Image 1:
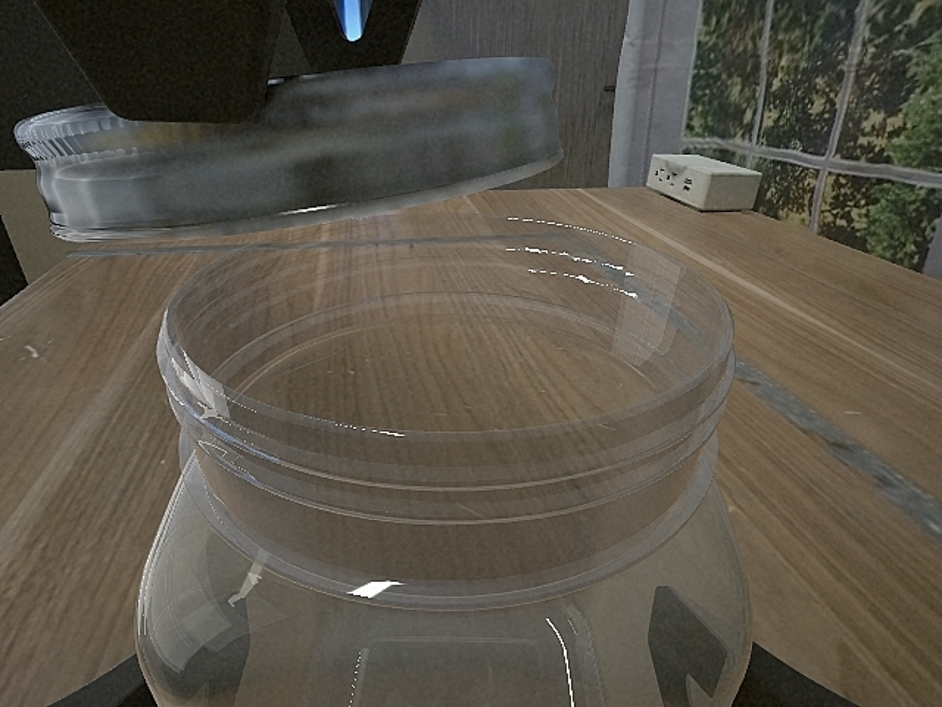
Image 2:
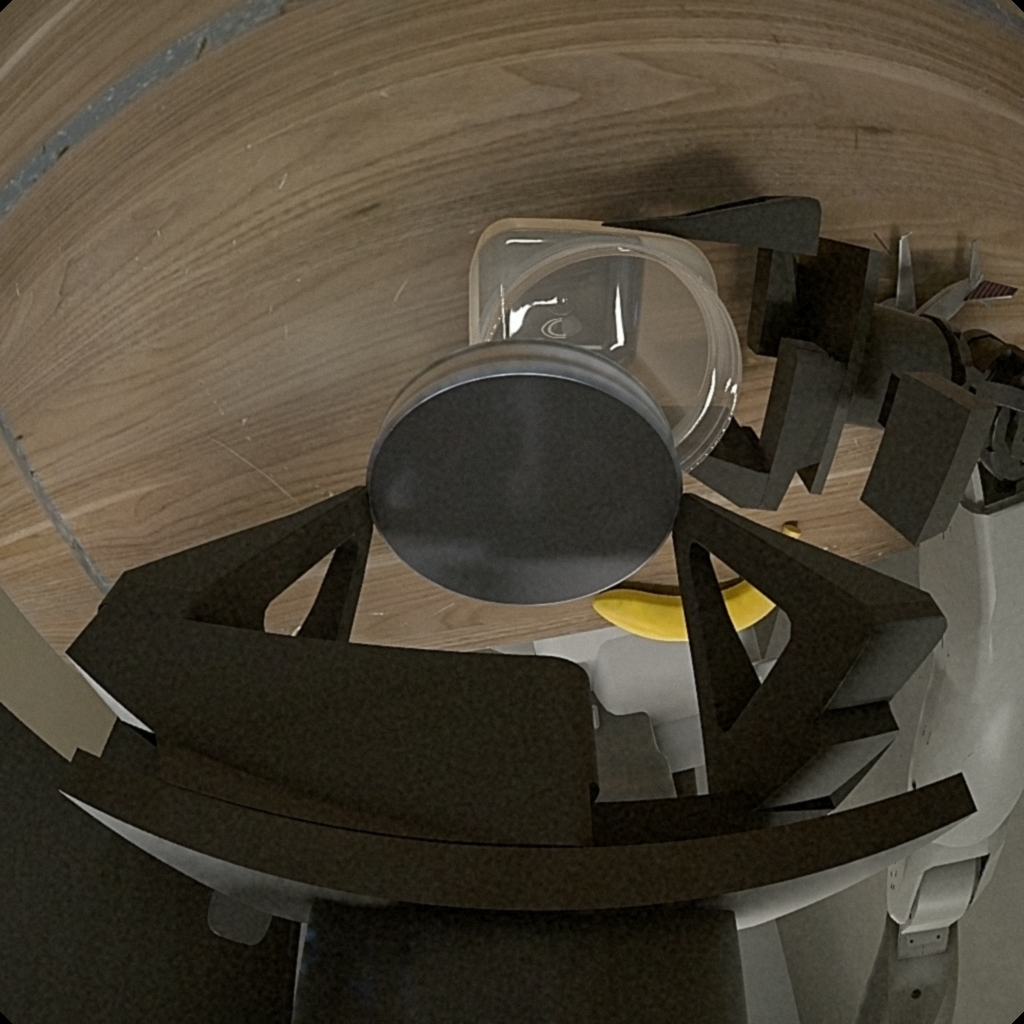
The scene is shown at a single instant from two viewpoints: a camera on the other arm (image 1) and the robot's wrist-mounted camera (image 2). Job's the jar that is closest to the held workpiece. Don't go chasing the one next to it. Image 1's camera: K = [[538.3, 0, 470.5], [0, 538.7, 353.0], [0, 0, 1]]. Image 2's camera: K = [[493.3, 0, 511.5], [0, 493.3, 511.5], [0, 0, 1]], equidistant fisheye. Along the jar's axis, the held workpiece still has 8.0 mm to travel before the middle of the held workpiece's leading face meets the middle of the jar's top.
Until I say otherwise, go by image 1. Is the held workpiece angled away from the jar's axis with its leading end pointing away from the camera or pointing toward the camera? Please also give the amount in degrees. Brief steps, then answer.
Leading end at (328, 183)
10 mm back along its center line: (315, 125)
If it were straight, that would be at (322, 125)
The difference has a component of 0.7 px away from the camera
At about 0.8 px/mm, that's 0.7 / 0.8 = 0.9 mm
Its back end leans asin(0.9 / 10) = 5° that way, so its leading end points toward the camera
Answer: toward, 5 degrees
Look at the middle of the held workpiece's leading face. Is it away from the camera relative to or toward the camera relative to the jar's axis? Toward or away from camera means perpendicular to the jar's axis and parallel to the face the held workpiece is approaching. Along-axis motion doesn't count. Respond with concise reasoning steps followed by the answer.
Image 1: leading end at (328, 183), jar at (452, 277)
Image 2: leading end at (524, 476), jar at (617, 389)
Let g be the gap along the axis, d the offset away from image 1's camera, and s the offset to the right in image 1
s ≈ -19.5 mm
In image 1 it looks 17.0 mm out along the axis: 0.94 g + 0.35 d + 0.04 s = 17.0
In image 2 it looks -35.1 mm across the axis (right is positive): -0.9 d + 0.43 s = -35.1
Solving: g = 7.9 mm, d = 29.7 mm
Answer: away
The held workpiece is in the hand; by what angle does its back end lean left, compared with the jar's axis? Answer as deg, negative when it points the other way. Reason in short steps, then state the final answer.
Leading end at (328, 183)
10 mm back along its center line: (315, 125)
If it were straight, that would be at (322, 125)
The difference has a component of 7.2 px left
At about 5.81 px/mm, that's 7.2 / 5.81 = 1.2 mm
Its back end leans asin(1.2 / 10) = 7° that way, so its leading end points right
Answer: 7
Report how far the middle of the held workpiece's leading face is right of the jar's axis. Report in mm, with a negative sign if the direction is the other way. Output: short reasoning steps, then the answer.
Leading end at (328, 183), jar at (452, 277)
Gap along the axis ≈ 8.0 mm
Pushed straight on, it lands at (333, 226)
Its miss has a component of 114.9 px left
Scale that way ≈ 5.9 px/mm
Offset = 114.9 / 5.9 = 19.5 mm
Answer: -19.5
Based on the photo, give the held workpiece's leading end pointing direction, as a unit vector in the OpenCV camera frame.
[0.12, 0.90, 0.42]
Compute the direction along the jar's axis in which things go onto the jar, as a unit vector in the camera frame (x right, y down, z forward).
[-0.02, 0.88, 0.48]
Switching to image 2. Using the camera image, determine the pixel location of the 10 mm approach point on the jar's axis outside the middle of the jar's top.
(625, 403)
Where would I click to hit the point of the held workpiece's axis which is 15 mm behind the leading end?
(523, 513)
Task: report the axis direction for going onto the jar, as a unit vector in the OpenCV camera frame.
[-0.04, -0.59, 0.81]
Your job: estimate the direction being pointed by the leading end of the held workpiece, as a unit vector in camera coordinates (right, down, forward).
[0.03, -0.69, 0.72]
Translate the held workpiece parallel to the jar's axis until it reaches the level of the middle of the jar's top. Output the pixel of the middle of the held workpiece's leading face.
(522, 462)
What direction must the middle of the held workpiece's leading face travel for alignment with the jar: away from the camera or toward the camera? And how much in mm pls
toward, 14.0 mm
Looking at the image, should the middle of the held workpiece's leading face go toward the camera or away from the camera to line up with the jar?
toward
